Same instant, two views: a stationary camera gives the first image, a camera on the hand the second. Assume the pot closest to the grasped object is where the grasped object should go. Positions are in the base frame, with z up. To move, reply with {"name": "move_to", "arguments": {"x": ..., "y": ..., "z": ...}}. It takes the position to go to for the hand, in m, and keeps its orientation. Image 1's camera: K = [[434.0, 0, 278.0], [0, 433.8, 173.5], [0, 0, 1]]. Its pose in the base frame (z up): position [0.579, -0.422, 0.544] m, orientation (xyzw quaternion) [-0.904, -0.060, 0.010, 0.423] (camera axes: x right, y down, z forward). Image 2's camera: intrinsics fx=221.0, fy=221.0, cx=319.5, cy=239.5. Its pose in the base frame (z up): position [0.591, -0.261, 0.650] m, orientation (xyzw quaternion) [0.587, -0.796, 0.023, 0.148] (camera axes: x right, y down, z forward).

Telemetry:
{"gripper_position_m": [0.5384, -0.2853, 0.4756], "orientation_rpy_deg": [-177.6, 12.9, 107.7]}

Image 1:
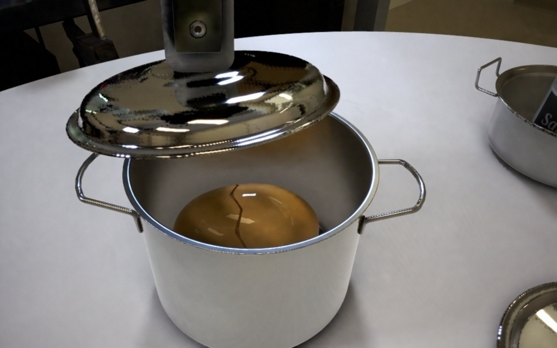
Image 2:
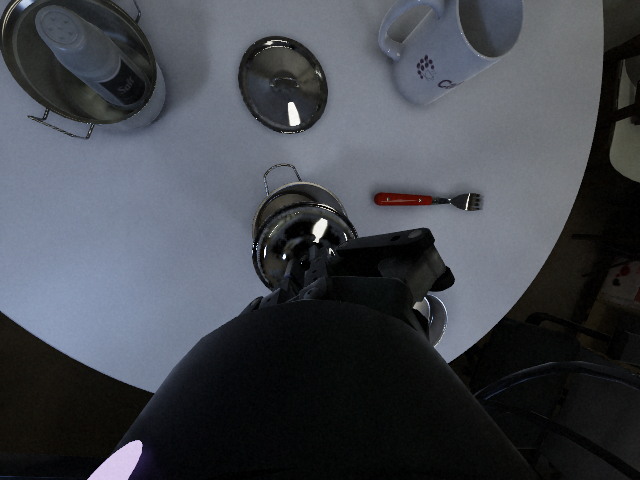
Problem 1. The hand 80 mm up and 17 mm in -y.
{"name": "move_to", "arguments": {"x": 0.5384, "y": -0.3023, "z": 0.5556}}
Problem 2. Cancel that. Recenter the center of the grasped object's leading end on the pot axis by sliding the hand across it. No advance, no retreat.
{"name": "move_to", "arguments": {"x": 0.5560, "y": -0.2907, "z": 0.4756}}
